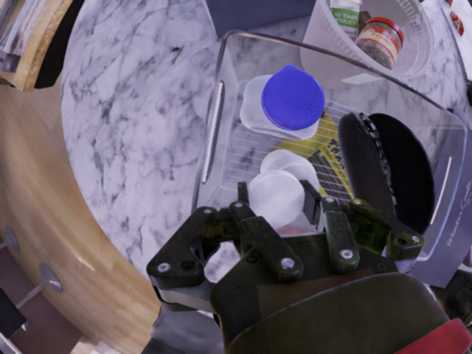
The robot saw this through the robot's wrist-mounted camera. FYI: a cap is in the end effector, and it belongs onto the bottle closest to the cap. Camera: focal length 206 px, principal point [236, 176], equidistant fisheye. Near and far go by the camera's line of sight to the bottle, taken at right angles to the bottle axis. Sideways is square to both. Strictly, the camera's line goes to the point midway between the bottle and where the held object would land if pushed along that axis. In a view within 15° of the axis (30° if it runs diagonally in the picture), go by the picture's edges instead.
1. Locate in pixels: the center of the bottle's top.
[296, 189]
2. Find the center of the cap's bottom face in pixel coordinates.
[273, 196]
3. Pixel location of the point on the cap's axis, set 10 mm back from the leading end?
[276, 202]
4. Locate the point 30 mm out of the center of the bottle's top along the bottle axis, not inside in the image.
[305, 200]
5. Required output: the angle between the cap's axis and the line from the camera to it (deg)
29
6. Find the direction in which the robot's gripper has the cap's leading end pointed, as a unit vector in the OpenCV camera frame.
[-0.02, -0.36, 0.93]
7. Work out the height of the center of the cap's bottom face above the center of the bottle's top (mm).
5.1
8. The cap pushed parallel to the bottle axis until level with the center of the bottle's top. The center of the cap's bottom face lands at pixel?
[273, 194]
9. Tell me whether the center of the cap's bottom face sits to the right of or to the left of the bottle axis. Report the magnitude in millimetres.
19.3 mm left
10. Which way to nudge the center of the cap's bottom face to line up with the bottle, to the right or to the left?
Right
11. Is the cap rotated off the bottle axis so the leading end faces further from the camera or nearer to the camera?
Nearer
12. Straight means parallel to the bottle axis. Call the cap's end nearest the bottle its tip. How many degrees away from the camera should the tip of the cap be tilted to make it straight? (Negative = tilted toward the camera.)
10°
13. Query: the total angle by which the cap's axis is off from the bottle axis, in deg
10
